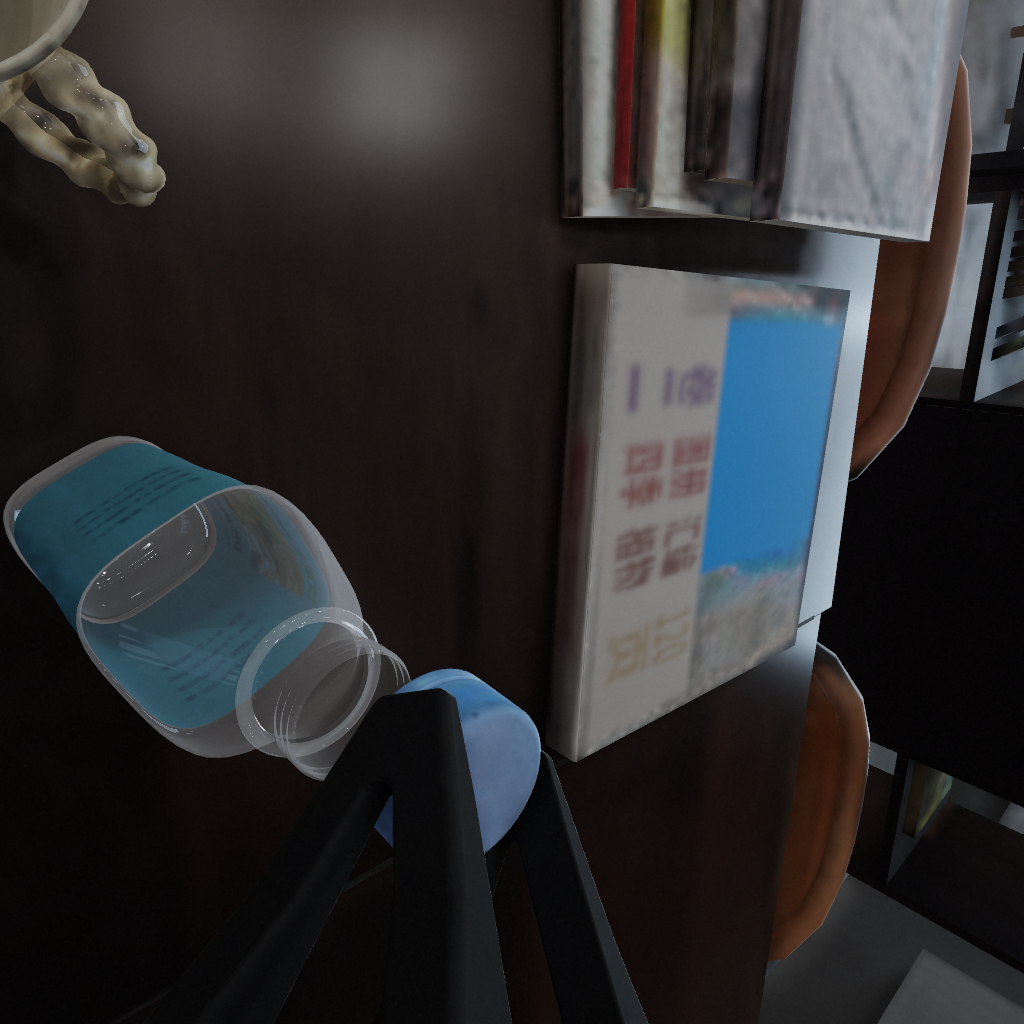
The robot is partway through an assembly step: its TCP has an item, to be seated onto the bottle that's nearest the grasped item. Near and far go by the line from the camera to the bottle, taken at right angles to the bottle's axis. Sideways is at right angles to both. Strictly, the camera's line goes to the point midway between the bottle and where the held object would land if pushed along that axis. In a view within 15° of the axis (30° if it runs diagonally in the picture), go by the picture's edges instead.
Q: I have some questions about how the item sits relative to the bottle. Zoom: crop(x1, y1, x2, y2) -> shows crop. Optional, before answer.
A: crop(270, 570, 580, 880)
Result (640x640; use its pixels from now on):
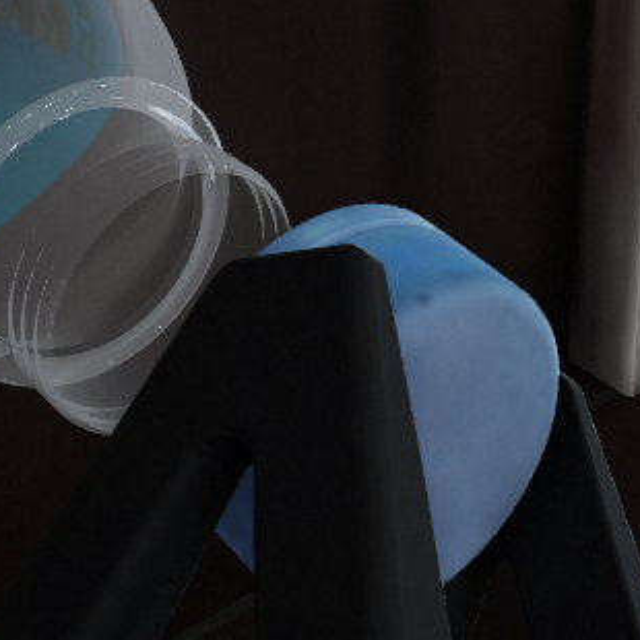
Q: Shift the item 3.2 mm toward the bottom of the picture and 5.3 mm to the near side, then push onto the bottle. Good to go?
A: No. Tilt the item's back end 4° toward the top of the picture, pivoting on its leading end. Then make that move, and push it straight on.
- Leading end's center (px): [319, 362]
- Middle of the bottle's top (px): [177, 301]
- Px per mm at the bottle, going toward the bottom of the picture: 11.6
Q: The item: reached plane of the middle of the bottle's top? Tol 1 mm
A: No
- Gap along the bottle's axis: 13.8 mm
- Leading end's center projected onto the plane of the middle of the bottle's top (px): [231, 297]
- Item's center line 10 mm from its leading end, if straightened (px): [391, 416]
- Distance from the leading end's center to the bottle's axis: 6.2 mm
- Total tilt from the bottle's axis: 4°
